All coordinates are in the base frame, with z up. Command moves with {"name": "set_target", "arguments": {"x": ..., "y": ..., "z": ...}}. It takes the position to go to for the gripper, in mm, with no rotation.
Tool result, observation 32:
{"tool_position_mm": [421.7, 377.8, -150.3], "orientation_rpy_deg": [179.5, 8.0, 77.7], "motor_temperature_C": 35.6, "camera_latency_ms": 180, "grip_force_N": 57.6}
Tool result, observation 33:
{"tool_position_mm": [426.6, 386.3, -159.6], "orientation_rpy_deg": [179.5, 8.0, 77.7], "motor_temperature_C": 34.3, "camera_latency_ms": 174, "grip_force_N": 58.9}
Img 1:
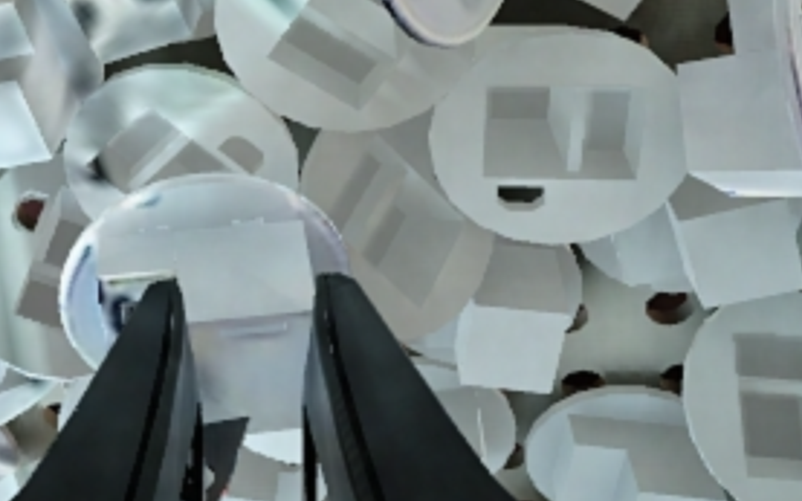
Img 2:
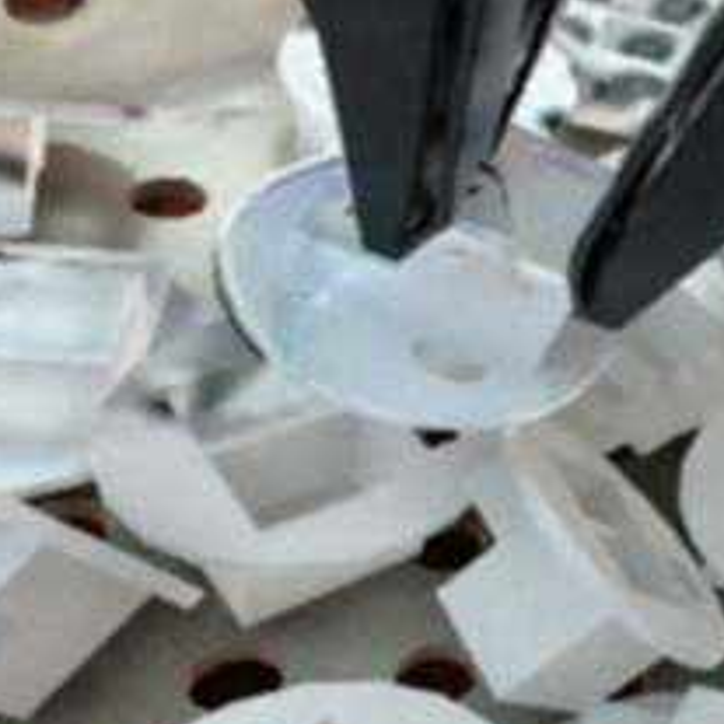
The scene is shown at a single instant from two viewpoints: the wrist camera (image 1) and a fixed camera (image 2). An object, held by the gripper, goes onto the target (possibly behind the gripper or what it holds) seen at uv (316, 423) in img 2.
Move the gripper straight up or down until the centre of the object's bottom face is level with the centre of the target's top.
{"name": "set_target", "arguments": {"x": 426.6, "y": 386.3, "z": -180.8}}

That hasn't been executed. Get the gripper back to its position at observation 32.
{"name": "set_target", "arguments": {"x": 421.7, "y": 377.8, "z": -150.3}}
